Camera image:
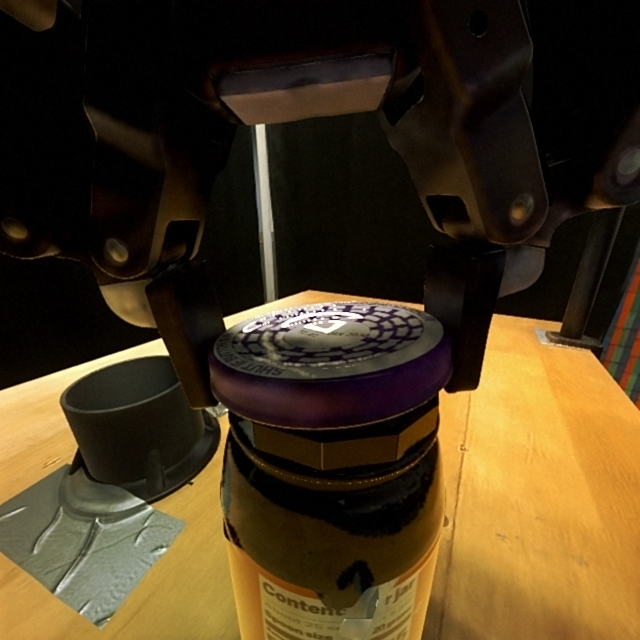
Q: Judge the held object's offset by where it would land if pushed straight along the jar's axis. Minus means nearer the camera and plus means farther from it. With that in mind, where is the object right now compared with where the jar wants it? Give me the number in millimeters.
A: +1.2 mm
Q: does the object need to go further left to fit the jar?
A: no
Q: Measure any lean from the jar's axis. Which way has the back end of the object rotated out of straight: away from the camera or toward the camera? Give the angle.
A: Away from the camera, 2°
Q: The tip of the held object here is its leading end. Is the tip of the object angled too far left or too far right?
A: Too far right
